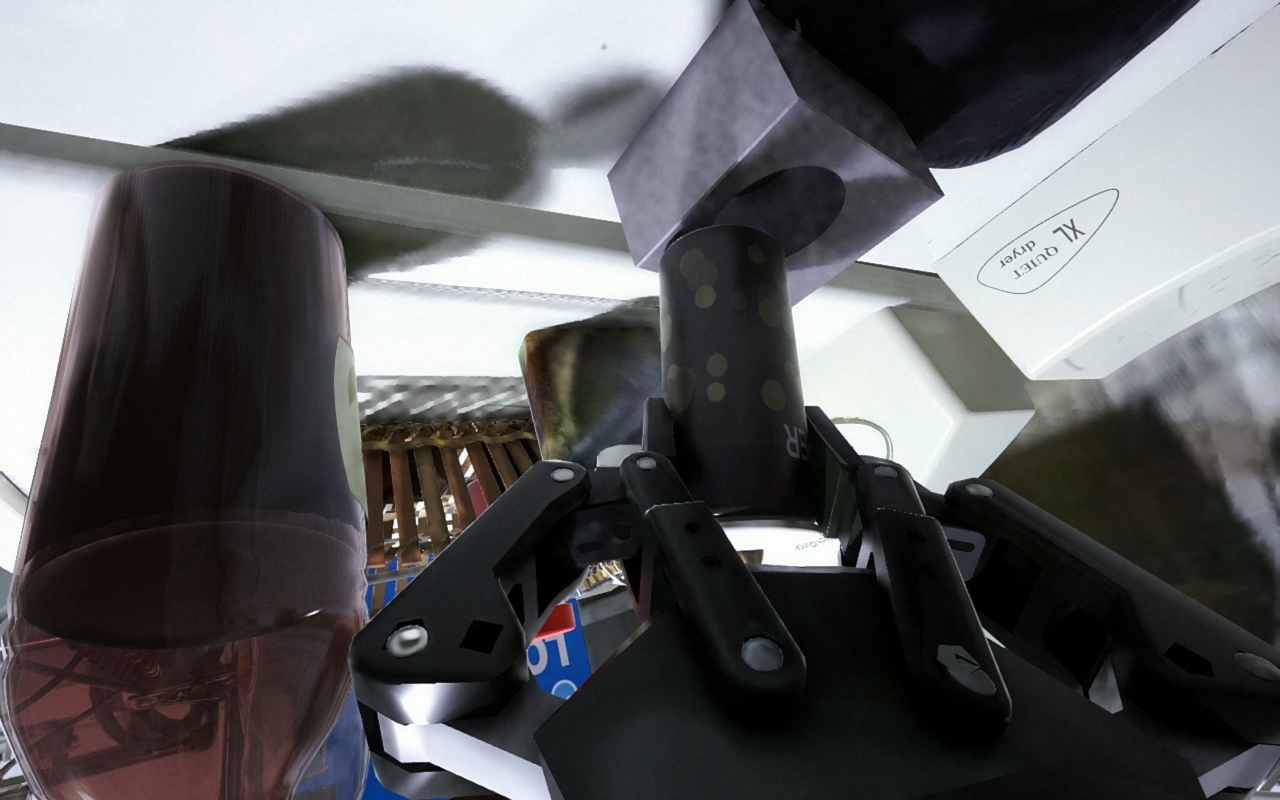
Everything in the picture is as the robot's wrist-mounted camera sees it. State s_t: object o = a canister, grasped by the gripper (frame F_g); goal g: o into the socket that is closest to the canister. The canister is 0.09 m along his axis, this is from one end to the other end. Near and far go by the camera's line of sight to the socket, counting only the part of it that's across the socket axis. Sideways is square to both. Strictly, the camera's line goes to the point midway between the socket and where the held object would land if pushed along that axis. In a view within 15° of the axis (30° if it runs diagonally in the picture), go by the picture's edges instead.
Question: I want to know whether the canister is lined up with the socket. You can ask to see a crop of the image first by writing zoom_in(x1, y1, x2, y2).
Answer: zoom_in(430, 100, 1030, 700)
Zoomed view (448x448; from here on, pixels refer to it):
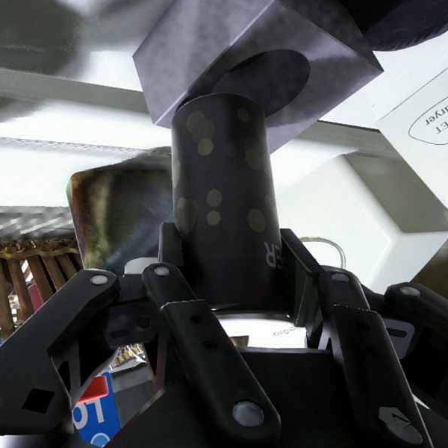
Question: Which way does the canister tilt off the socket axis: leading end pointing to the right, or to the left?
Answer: Right
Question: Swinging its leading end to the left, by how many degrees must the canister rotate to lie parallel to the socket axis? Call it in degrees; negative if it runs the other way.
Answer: 12
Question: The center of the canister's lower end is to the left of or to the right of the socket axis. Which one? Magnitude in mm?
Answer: 21.1 mm left
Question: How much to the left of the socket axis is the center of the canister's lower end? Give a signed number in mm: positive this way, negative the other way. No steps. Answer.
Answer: 21.1
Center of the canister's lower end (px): (216, 120)
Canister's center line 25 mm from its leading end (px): (221, 170)
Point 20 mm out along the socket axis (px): (275, 127)
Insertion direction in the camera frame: [-0.25, -0.89, 0.38]
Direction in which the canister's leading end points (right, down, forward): [-0.04, -0.93, 0.35]
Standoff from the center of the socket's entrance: 5.7 mm
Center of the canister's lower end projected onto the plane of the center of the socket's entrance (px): (212, 110)
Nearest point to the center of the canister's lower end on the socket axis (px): (263, 101)
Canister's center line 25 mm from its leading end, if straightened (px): (234, 168)
